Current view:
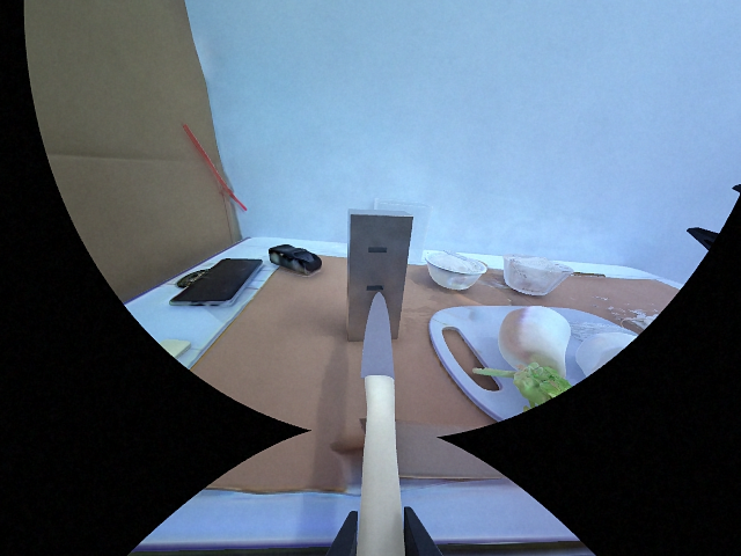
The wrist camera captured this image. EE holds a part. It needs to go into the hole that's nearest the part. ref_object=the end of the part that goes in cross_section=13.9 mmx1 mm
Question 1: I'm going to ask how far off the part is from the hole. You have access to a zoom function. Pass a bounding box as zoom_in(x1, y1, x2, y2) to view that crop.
zoom_in(300, 230, 420, 350)
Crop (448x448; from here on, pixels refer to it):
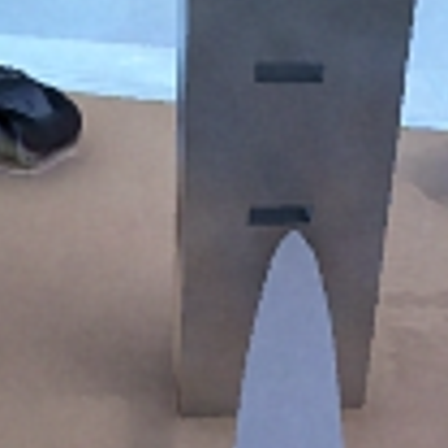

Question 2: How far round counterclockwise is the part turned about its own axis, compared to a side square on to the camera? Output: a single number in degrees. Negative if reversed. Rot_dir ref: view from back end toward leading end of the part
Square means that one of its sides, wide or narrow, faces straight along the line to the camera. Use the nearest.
-7

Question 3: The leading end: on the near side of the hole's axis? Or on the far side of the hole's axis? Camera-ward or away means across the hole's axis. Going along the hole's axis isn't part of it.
far side

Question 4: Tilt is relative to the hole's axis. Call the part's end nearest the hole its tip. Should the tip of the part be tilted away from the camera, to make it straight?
Yes

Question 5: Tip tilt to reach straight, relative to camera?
2° away from the camera.
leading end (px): (294, 231)
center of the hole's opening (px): (280, 215)
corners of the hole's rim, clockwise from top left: (248, 207), (312, 206), (311, 223), (247, 225)
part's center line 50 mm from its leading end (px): (293, 356)

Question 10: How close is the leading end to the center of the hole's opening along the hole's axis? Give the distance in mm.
Can't tell exactly from this far: roughly 0 to 25 mm. A closer look would settle it.
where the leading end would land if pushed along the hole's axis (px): (290, 223)
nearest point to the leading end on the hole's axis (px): (283, 224)
